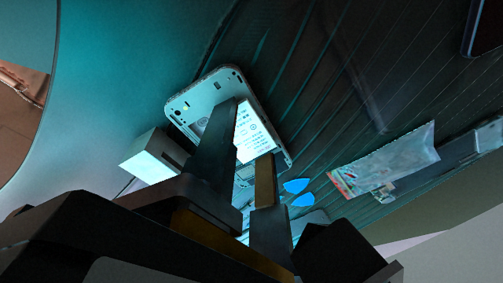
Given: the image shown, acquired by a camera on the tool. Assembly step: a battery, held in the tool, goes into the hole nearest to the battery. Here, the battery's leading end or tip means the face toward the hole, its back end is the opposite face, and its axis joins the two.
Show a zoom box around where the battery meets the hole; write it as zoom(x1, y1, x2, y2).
zoom(130, 70, 300, 240)
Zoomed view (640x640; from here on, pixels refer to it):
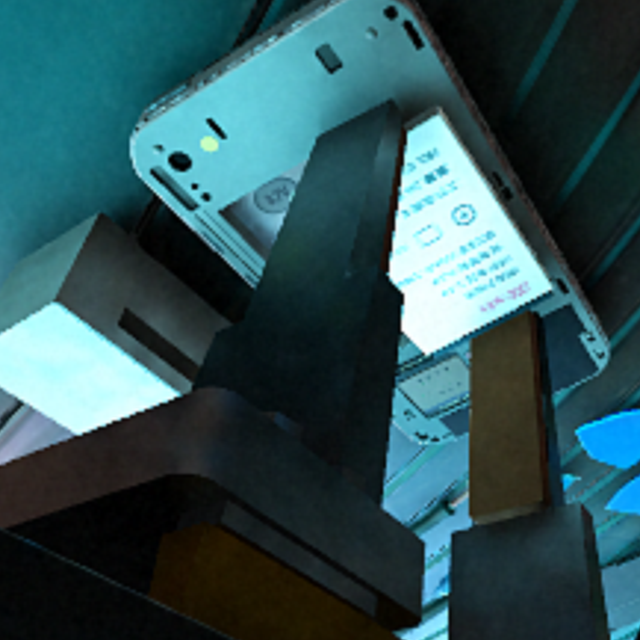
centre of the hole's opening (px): [215, 389]
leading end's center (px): [366, 284]
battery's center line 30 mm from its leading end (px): [489, 214]
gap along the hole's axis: 39 mm
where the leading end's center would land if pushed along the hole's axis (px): [218, 363]

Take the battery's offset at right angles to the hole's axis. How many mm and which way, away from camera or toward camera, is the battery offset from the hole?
6 mm away from the camera.

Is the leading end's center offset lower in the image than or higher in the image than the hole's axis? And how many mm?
higher, 5 mm

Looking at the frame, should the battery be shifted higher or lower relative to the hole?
Lower

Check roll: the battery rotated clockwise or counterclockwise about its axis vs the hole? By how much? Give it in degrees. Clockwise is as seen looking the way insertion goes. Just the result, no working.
clockwise, 1°

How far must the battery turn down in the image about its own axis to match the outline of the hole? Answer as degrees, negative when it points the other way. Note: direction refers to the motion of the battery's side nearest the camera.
1
